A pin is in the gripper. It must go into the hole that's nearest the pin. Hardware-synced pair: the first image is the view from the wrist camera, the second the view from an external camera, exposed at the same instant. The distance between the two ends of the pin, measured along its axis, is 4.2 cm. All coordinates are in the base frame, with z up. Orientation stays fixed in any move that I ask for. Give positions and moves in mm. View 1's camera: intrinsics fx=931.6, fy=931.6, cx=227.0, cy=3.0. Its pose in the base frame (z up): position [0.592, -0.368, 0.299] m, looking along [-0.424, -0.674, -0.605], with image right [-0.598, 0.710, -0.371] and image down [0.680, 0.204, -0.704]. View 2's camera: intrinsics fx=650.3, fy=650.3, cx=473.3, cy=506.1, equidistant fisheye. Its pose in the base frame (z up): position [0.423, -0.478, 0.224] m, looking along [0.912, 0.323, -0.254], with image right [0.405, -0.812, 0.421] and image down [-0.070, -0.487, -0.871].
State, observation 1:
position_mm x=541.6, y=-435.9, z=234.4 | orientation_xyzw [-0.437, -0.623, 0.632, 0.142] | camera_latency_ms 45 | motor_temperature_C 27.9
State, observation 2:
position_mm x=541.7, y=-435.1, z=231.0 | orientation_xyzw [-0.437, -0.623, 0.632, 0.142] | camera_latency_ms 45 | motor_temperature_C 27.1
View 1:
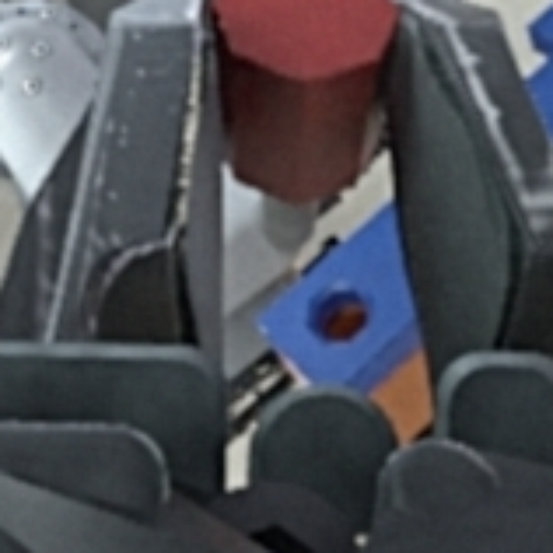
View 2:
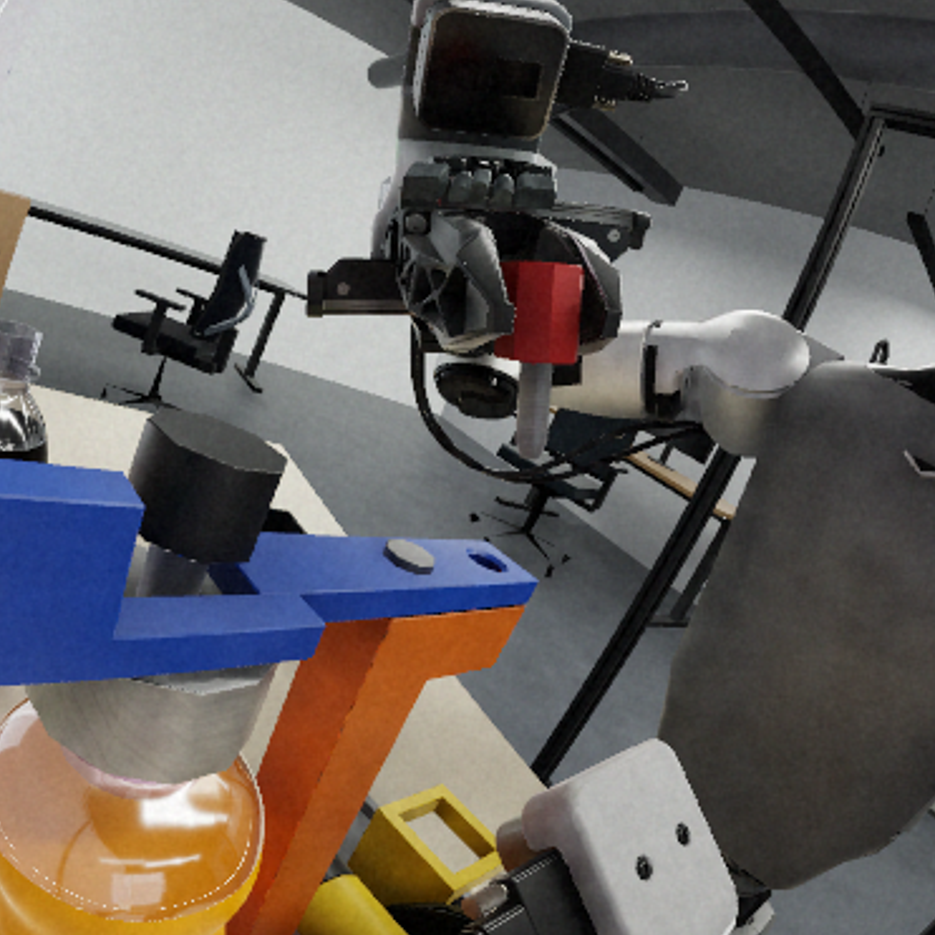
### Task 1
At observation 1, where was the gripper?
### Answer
x=541.6, y=-435.9, z=234.4

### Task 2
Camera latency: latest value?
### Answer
45 ms

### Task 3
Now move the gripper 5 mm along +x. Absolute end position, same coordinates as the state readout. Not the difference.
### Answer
x=546.7, y=-435.1, z=231.0
